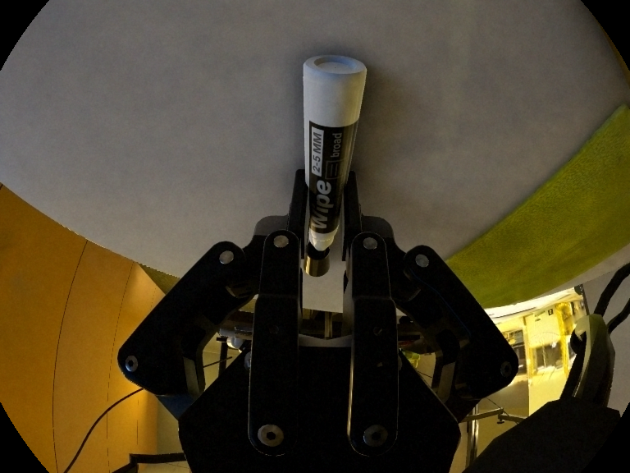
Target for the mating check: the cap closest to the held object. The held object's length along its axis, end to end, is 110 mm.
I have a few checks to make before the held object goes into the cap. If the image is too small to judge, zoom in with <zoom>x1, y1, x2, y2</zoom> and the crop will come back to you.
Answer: <zoom>280, 190, 380, 290</zoom>
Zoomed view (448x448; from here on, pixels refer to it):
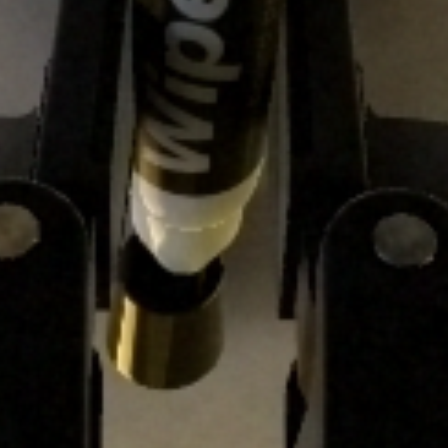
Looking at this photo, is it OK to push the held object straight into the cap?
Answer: No. Move the held object 1.6 mm left and 1.9 mm towards the camera. Then guide it straight in.
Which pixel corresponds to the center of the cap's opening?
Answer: [170, 266]
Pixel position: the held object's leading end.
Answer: [183, 248]
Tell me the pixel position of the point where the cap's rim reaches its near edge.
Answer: [165, 313]
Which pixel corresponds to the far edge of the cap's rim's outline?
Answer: [174, 221]
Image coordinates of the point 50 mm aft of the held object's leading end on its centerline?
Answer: [204, 15]
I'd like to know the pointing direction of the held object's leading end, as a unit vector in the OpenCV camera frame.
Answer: [-0.02, 0.50, 0.87]
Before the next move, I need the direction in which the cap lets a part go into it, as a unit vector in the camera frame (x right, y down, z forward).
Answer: [-0.03, 0.52, 0.86]
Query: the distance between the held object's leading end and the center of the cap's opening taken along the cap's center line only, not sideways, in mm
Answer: 2.2 mm
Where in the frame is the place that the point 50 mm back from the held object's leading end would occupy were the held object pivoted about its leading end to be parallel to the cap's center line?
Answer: [207, 8]
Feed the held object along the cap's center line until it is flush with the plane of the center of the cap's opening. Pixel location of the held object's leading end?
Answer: [182, 255]
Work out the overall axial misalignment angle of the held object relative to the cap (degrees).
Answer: 1°
